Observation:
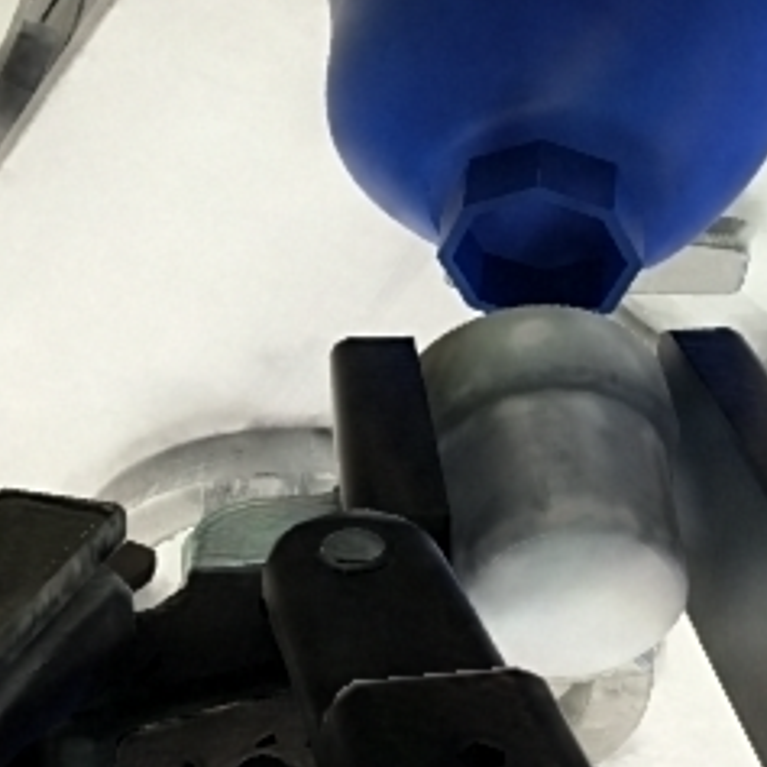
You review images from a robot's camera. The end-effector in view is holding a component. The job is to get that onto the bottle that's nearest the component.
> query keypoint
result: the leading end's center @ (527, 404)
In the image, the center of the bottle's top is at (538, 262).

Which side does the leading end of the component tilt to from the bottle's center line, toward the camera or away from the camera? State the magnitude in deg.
8° away

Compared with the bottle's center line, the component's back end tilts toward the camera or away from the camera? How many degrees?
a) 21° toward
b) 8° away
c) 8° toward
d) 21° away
c

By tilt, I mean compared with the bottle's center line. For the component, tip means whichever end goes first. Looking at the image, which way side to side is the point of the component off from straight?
Left

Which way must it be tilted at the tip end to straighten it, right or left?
right

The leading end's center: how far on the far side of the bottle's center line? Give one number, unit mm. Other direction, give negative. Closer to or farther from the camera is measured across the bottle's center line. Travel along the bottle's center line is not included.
0.1
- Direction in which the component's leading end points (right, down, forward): [-0.01, -0.59, 0.81]
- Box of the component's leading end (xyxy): [390, 300, 665, 500]
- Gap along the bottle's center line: 17.8 mm
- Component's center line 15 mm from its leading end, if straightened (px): (516, 541)
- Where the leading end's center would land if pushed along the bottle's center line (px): (539, 263)
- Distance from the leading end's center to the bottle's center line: 0.1 mm
